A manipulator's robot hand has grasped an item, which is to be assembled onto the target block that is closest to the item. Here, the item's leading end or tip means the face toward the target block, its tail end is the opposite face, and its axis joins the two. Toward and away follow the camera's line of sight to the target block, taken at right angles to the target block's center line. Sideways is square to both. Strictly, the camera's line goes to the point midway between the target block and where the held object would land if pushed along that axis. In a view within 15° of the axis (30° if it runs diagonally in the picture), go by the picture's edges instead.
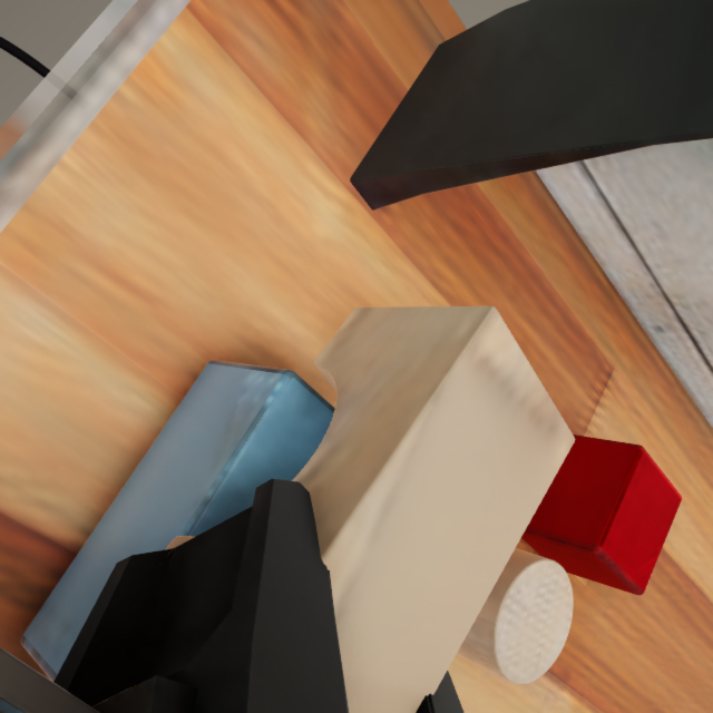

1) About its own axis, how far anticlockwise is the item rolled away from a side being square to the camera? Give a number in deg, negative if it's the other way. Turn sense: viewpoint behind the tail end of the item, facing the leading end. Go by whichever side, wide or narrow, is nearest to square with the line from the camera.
-22
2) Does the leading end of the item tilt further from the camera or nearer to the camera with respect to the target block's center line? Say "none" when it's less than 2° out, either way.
none
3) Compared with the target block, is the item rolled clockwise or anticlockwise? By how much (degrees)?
clockwise, 7°
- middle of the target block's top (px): (252, 566)
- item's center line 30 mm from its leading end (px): (427, 550)
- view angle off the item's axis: 38°
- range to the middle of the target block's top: 13.0 cm
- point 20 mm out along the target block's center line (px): (326, 605)
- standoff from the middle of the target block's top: 5.1 mm
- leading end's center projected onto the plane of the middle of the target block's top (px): (276, 499)
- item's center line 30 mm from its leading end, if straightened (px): (424, 556)
